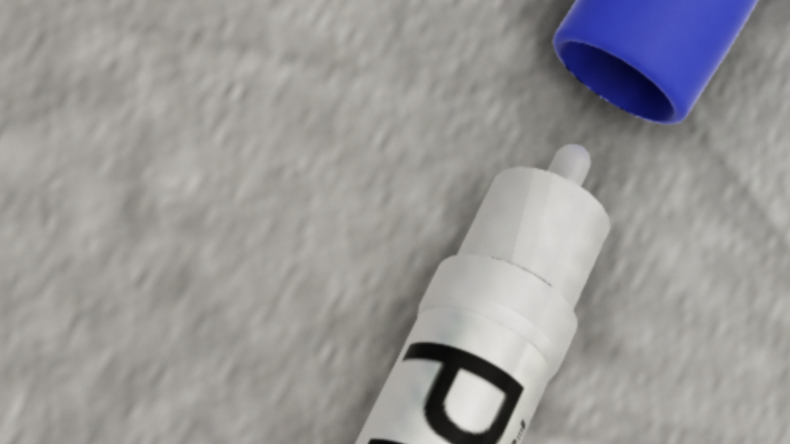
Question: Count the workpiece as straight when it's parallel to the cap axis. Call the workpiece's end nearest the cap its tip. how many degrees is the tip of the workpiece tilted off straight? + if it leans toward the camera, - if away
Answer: -15°
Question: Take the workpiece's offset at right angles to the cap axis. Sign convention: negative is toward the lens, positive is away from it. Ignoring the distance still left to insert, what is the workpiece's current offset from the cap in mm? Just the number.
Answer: -3
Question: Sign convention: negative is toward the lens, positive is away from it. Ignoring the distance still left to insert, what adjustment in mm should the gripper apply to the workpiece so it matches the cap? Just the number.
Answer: 3
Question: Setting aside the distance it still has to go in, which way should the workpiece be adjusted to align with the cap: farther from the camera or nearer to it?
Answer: Farther
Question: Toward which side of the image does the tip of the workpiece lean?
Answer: Left
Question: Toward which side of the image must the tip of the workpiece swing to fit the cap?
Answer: Right
